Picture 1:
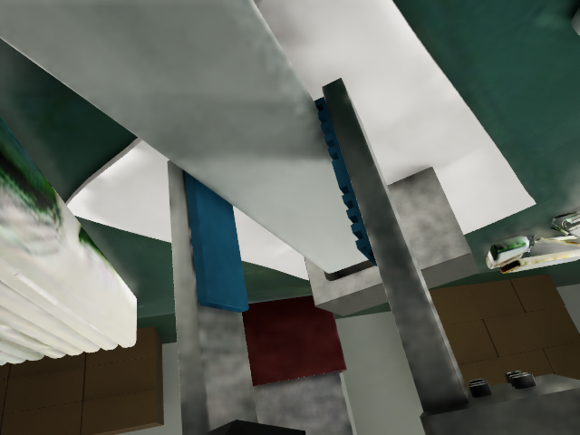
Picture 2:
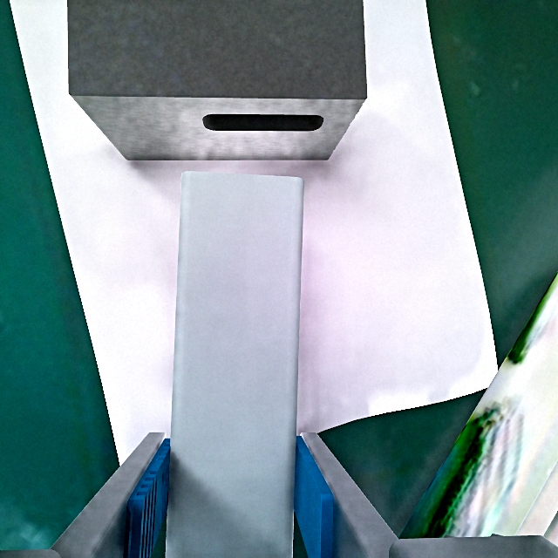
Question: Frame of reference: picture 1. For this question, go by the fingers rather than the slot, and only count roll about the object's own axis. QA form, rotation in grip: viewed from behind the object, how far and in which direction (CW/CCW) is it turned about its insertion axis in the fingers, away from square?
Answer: 2° CCW

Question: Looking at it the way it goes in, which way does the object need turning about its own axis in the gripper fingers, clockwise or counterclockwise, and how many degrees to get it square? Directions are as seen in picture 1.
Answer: 2° clockwise

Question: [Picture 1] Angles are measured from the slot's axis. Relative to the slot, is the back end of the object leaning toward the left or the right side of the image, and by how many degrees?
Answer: Toward the right side, 4 degrees

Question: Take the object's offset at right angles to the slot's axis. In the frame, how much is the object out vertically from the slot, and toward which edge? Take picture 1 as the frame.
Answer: 1.5 mm, toward the bottom edge

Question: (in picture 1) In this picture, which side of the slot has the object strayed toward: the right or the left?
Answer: It has strayed toward the right.

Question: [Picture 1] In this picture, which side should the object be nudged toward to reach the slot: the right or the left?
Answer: It should be nudged toward the left.

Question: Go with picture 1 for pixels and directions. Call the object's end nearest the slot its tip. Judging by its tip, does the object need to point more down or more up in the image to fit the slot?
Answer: up

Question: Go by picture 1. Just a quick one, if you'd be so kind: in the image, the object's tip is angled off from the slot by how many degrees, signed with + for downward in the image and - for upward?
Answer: +2°
